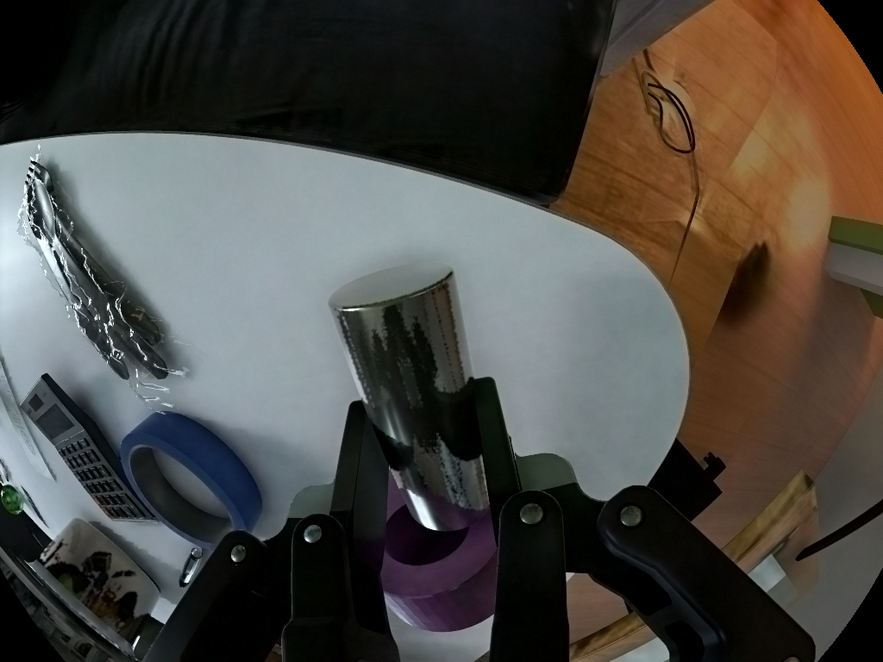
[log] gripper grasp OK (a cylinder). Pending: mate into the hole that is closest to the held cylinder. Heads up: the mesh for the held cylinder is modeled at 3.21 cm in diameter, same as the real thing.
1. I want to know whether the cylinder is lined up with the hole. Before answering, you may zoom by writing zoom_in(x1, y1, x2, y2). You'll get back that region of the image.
zoom_in(230, 222, 670, 662)
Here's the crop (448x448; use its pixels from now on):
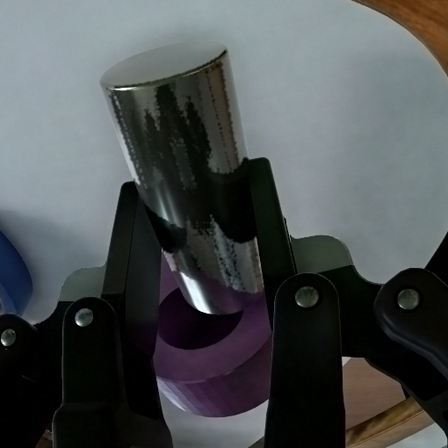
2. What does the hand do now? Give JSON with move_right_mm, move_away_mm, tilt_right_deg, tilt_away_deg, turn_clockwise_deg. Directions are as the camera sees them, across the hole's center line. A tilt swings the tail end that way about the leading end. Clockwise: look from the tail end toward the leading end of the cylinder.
{"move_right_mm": -13.8, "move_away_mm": -2.7, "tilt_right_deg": -3, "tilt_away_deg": 7, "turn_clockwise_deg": 0}
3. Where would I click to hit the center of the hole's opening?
(198, 311)
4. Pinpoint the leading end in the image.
(224, 278)
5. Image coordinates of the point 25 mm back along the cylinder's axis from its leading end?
(210, 231)
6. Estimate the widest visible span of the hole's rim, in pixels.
93
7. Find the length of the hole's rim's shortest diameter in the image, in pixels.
67
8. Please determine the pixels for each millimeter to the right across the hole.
2.7
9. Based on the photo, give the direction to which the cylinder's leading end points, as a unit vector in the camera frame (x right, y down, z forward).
[0.20, 0.89, 0.41]
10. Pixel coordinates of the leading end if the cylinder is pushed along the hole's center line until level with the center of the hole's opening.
(230, 291)
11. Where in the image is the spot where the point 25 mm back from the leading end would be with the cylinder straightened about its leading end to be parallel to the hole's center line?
(203, 228)
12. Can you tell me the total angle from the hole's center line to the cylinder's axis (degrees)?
8
